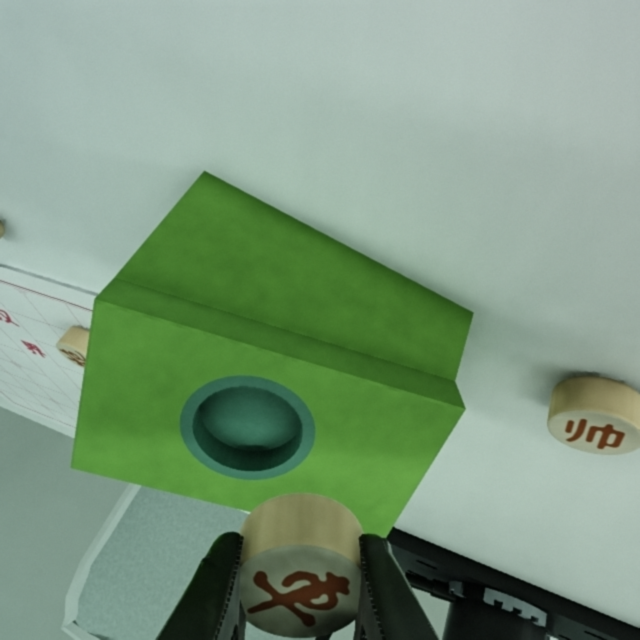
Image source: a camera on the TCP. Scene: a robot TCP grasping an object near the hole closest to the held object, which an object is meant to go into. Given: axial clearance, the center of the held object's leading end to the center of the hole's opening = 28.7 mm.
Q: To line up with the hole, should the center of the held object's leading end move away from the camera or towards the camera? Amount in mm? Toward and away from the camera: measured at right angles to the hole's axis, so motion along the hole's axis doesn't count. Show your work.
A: Leading end at (301, 537), hole at (247, 431)
Gap along the axis ≈ 28.7 mm
Pushed straight in, it lands at (306, 438)
Its miss has a component of 0.4 px away from the camera
Scale that way ≈ 3.07 px/mm
Offset = 0.4 / 3.07 = 0.1 mm
=> 0.1 mm towards
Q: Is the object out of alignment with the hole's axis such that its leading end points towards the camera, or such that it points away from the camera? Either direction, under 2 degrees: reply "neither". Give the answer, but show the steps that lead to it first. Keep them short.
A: If it were straight, the object would be seen about 52° from end-on
It's seen about 48° from end-on
Its rear end leans 52 - 48 = 4° towards the camera, so its leading end points away from the camera
=> Away
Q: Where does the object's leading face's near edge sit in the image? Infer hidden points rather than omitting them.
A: (309, 490)
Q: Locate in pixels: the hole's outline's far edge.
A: (244, 471)
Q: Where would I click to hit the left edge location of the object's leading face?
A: (239, 531)
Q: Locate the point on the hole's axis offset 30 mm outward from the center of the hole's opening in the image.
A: (226, 535)
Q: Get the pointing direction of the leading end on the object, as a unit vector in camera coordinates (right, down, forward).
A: [0.00, -0.42, 0.91]
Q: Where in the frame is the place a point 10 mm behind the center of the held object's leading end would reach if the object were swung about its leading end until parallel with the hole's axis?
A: (299, 585)
